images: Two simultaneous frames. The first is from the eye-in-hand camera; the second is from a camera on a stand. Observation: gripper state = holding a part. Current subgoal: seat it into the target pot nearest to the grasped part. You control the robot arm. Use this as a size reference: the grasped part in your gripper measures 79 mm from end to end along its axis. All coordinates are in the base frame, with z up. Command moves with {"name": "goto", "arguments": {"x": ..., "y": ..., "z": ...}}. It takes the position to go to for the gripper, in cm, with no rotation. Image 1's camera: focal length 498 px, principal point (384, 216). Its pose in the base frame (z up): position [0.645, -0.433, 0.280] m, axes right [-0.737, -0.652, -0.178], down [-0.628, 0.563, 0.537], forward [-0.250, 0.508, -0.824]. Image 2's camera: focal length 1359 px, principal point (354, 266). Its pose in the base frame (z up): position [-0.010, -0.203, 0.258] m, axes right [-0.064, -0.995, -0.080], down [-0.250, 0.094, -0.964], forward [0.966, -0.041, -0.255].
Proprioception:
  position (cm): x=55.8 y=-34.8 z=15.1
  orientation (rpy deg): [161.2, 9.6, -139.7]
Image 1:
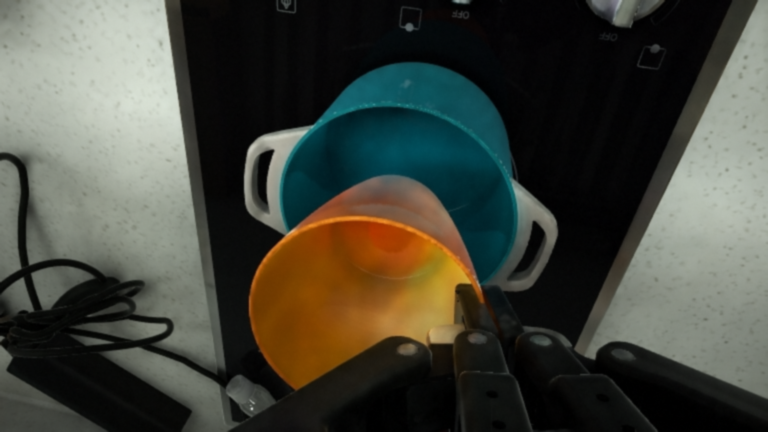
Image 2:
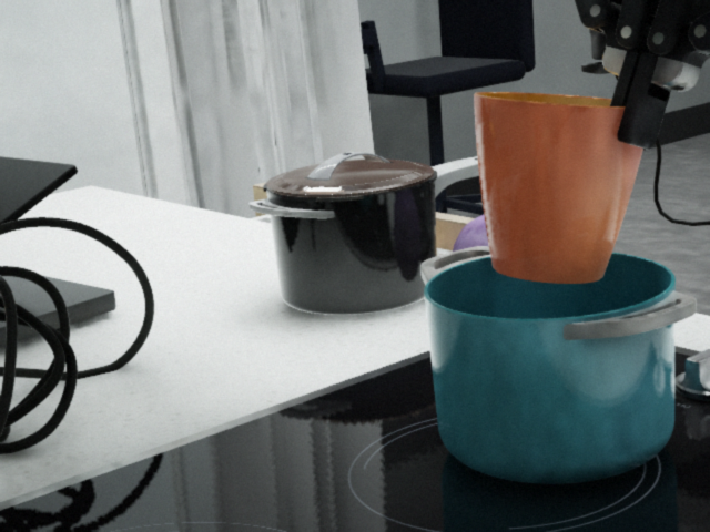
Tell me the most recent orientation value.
[161.2, 9.6, -139.7]
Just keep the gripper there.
{"name": "goto", "arguments": {"x": 55.8, "y": -34.8, "z": 15.1}}
